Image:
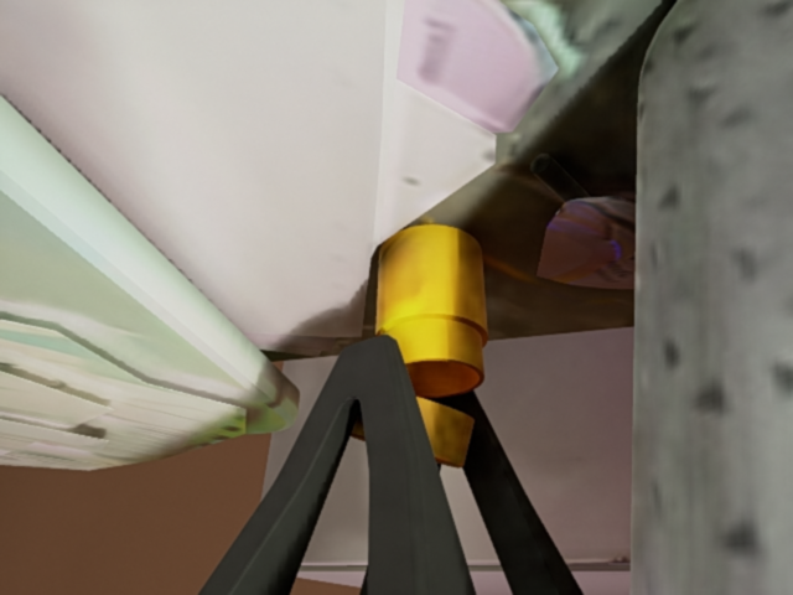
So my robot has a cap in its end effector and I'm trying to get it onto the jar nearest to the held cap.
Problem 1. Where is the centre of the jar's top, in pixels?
(431, 379)
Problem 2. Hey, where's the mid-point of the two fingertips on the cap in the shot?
(408, 362)
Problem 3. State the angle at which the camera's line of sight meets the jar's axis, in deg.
68.2°
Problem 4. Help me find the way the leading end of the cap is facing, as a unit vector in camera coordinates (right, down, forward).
[0.27, -0.92, 0.29]
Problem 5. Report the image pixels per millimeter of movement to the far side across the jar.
1.6
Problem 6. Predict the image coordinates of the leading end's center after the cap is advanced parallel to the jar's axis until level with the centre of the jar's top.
(415, 385)
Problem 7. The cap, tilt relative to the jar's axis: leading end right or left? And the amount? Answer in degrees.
right, 15.4°
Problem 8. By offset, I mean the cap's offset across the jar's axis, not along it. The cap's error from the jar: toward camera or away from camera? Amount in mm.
Away from camera, 3.8 mm.
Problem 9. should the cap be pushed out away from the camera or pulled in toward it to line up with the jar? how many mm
pulled in toward the camera, 3.8 mm
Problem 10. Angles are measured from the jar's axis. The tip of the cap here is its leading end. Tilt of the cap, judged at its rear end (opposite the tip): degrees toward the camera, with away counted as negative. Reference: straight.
-12.0°
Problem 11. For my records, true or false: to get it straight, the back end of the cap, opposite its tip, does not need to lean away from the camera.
True
